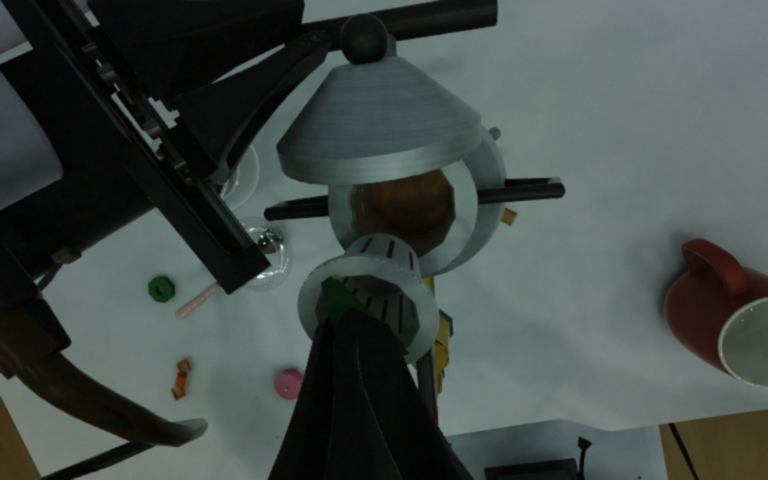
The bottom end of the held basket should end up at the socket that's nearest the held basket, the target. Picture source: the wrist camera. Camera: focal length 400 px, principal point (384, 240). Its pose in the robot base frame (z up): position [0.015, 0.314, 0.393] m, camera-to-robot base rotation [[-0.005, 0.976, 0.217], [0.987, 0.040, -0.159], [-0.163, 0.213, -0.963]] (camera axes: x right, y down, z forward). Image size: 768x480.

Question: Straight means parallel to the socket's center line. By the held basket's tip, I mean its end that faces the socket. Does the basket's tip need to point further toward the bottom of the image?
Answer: Yes
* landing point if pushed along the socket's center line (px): (383, 263)
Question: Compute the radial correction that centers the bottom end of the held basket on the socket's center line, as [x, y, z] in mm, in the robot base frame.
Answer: [-26.4, 7.8, 0.0]
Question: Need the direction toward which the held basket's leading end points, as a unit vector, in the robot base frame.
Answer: [-0.28, -0.01, -0.96]
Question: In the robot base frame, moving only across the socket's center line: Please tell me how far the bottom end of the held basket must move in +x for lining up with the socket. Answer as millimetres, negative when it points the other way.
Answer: -26.4
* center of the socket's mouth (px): (400, 207)
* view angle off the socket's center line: 10°
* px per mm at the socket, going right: 2.2
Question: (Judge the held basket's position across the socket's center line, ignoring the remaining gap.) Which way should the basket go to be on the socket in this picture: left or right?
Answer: right
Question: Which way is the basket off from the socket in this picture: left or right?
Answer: left
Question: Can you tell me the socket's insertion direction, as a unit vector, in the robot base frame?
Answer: [0.00, 0.00, -1.00]
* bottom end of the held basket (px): (381, 265)
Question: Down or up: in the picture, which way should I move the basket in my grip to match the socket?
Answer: up
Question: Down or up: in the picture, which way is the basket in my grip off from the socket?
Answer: down
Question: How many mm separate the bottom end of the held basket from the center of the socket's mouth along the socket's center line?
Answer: Unclear when looking along the axis: probably 1 to 20 mm. A look from the side would settle it.
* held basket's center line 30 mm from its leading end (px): (369, 307)
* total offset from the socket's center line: 27.5 mm
